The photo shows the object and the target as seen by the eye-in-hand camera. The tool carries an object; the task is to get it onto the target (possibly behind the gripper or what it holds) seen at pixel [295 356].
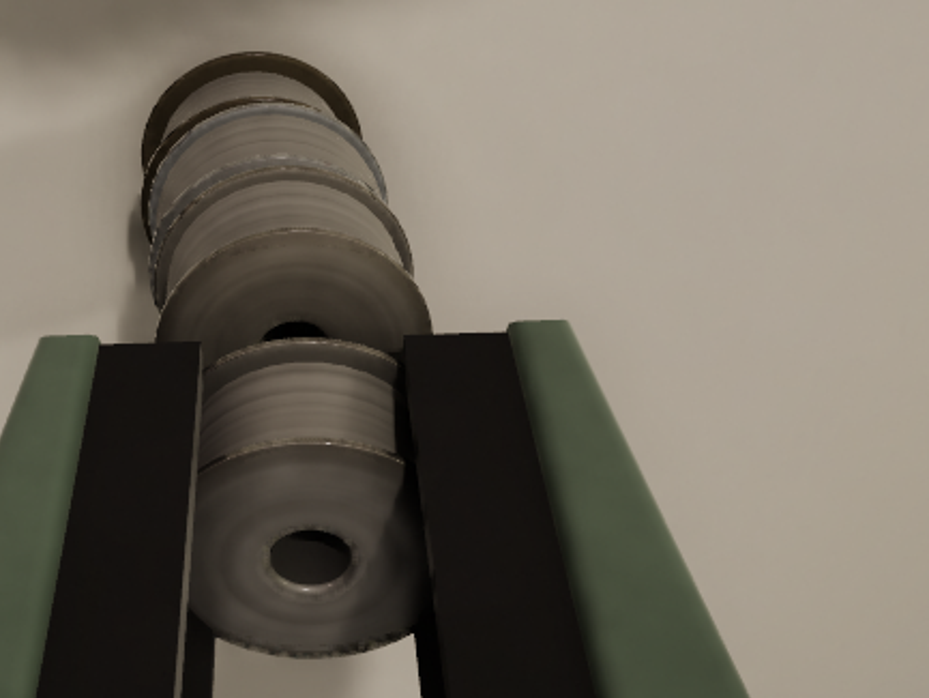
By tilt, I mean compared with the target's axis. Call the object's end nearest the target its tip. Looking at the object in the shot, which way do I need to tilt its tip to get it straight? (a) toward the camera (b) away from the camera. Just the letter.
b
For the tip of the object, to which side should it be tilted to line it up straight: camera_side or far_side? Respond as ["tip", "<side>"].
["tip", "far_side"]
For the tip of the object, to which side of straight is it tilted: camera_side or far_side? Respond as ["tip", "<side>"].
["tip", "camera_side"]
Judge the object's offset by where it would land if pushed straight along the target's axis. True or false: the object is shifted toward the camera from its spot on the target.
False
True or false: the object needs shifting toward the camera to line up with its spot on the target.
True
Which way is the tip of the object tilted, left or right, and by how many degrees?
Right, 5 degrees
